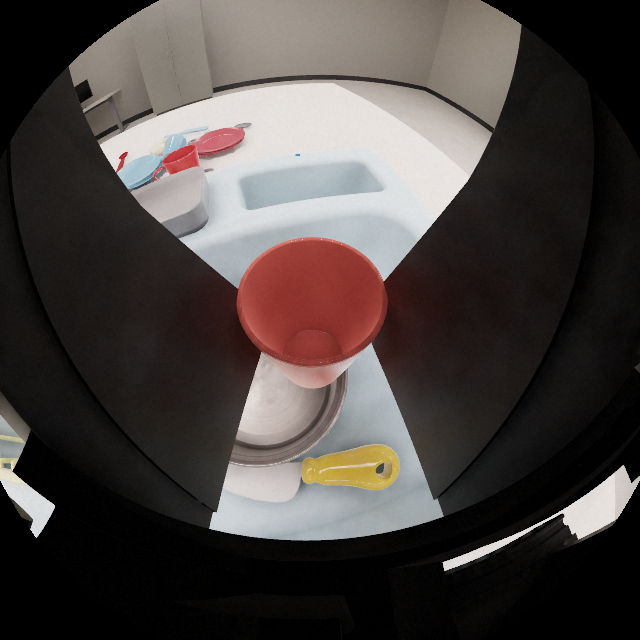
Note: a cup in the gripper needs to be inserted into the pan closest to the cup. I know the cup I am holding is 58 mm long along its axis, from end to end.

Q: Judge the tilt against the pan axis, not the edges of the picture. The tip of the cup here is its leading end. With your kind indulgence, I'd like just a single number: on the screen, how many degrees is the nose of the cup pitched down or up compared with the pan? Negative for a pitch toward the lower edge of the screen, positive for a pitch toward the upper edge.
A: -3°

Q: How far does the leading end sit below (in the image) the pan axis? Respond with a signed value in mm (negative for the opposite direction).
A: -6

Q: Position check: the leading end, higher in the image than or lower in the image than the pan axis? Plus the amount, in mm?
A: higher, 6 mm

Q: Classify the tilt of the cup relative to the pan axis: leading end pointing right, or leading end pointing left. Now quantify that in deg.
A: right, 2°

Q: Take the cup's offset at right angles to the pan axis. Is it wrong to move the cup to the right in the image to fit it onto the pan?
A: Yes

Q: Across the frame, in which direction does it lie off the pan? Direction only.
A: right

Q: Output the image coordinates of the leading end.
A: [312, 357]

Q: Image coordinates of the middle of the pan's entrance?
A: [250, 370]

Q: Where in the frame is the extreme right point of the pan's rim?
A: [344, 372]

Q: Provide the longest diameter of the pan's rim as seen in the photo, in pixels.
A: 175 px

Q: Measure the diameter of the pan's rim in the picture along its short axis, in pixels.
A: 172 px

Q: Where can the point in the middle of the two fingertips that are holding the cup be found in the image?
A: [311, 317]

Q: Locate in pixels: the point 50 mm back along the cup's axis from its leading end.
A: [312, 305]

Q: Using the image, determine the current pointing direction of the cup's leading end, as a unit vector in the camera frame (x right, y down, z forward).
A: [-0.02, 0.45, 0.89]

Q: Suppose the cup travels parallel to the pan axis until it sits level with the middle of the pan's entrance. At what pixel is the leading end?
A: [312, 361]
